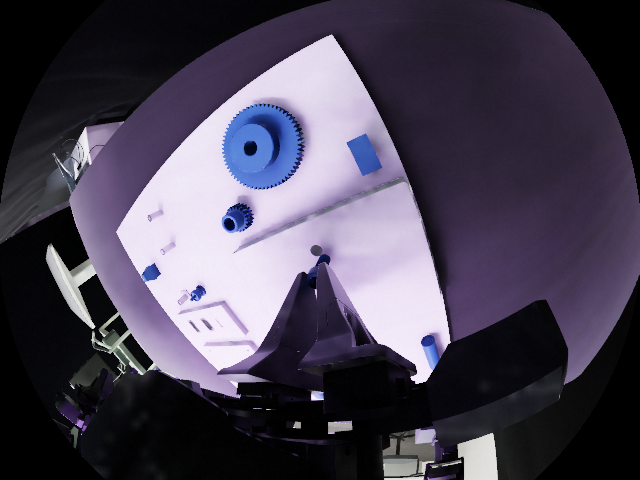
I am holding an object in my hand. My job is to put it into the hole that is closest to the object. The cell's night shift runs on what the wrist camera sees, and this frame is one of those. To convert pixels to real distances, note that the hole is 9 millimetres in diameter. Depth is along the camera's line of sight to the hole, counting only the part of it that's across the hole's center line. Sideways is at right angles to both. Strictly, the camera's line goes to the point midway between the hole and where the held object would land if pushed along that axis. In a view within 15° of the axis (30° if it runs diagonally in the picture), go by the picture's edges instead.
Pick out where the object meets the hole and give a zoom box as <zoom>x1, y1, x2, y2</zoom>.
<zoom>270, 230, 370, 330</zoom>
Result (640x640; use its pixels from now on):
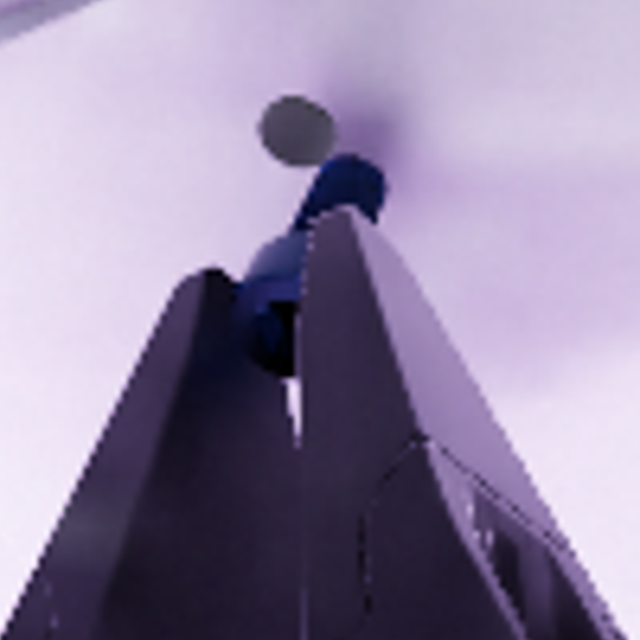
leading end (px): [351, 185]
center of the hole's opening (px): [297, 133]
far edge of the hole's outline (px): [283, 164]
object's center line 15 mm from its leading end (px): [320, 255]
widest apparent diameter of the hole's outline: 80 px
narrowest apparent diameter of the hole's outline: 68 px
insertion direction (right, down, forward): [0.23, -0.42, 0.88]
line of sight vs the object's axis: 31 deg
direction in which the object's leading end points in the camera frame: [0.23, -0.41, 0.89]
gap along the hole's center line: 2 mm
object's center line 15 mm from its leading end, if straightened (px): [320, 257]
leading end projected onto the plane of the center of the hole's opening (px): [354, 176]
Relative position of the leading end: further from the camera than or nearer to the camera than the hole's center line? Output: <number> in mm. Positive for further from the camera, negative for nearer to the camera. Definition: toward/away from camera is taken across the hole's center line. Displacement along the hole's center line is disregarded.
2
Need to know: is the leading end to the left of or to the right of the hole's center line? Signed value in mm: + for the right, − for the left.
8
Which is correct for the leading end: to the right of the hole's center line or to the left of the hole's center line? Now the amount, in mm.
right, 8 mm
